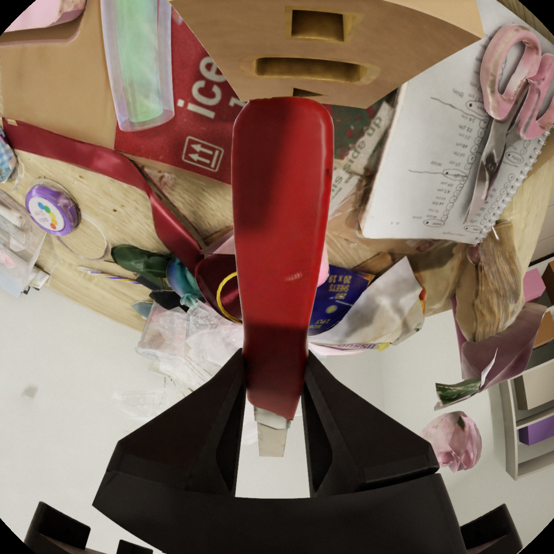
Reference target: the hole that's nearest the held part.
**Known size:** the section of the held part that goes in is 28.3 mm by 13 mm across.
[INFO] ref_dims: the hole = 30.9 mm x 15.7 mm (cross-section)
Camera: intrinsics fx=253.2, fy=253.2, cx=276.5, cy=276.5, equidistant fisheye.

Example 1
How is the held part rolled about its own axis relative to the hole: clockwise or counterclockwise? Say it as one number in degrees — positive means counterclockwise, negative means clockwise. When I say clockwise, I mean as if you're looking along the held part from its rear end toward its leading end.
9
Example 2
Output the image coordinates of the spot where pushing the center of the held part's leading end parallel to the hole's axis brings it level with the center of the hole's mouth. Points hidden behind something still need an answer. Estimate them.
[285, 68]
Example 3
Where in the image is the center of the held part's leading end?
[284, 98]
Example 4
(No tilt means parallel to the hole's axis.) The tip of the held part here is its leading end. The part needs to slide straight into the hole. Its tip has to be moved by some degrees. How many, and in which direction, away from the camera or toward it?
5 degrees, away from the camera.
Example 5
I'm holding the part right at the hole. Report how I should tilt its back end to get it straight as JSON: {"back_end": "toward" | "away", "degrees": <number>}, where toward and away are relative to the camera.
{"back_end": "toward", "degrees": 5}
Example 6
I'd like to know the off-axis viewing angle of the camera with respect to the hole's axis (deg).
67 deg
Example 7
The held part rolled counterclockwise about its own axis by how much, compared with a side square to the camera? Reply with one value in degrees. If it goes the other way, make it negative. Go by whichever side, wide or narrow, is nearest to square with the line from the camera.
9
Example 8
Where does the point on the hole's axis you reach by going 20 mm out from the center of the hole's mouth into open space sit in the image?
[308, 134]
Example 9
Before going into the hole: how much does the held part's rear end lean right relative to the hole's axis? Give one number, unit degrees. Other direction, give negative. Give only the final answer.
-1
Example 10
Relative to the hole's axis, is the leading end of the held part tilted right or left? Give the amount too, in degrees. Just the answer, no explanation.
right, 1 deg
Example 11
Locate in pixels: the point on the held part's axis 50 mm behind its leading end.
[279, 261]
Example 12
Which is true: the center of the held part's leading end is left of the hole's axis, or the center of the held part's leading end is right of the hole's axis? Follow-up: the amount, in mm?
left, 6.7 mm
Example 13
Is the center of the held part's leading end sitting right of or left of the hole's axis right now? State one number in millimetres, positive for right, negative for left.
-6.7
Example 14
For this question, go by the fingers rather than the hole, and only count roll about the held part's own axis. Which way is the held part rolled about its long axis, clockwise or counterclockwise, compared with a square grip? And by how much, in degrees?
counterclockwise, 11 deg
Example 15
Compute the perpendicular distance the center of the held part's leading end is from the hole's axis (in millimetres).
6.7 mm
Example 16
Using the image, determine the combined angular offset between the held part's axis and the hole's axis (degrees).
5 deg
